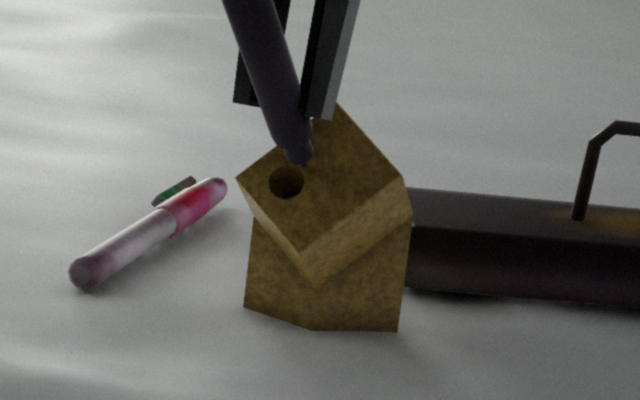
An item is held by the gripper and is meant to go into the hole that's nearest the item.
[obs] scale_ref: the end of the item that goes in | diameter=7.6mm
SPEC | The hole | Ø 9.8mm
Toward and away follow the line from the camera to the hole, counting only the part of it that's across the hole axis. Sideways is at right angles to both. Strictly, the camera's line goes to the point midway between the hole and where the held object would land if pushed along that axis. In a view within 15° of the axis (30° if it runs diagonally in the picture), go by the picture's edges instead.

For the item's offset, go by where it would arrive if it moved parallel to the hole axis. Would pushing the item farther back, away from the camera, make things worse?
Yes

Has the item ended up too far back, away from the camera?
Yes

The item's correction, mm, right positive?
-6.1 mm

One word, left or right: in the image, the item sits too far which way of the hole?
right

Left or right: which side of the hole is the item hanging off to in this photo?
right
